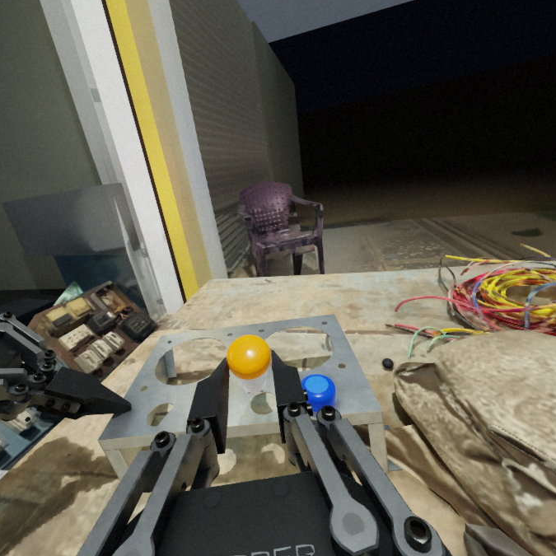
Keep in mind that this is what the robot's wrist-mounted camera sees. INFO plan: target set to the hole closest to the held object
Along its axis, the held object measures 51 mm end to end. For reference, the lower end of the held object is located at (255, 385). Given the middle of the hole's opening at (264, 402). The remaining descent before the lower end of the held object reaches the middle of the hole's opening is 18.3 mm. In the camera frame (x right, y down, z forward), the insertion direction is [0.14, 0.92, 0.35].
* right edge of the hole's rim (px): (278, 399)
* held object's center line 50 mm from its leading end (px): (247, 351)
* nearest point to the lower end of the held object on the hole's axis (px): (260, 384)
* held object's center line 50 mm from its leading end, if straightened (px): (244, 327)
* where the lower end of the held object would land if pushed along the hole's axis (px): (258, 404)

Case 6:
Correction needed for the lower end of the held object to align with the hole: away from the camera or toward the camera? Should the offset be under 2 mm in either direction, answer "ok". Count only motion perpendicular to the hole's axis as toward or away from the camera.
ok

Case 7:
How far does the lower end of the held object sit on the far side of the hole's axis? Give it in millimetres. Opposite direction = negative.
0

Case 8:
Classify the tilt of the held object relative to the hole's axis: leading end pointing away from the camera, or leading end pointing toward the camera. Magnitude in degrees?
away, 24°

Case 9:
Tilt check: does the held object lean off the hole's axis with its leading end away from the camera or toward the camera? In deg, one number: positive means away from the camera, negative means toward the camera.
24
